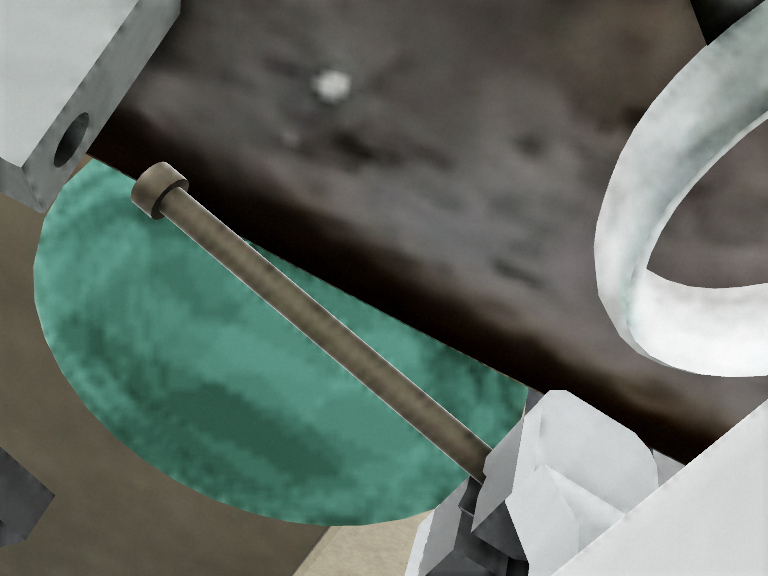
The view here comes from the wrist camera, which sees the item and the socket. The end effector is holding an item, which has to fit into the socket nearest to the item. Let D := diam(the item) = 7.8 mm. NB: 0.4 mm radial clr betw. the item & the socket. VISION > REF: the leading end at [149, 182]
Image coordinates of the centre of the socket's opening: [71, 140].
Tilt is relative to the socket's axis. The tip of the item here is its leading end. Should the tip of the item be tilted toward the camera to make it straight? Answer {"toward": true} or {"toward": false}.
{"toward": true}
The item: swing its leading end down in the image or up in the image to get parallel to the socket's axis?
down
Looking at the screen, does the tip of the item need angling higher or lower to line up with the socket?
Lower
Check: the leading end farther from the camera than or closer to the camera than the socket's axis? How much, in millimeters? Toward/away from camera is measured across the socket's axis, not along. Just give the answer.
9.1 mm farther
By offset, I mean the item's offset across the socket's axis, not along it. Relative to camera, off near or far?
Far
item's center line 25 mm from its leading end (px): [273, 286]
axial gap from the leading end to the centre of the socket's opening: 10.3 mm
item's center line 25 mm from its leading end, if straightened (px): [294, 262]
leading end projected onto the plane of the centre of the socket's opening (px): [87, 148]
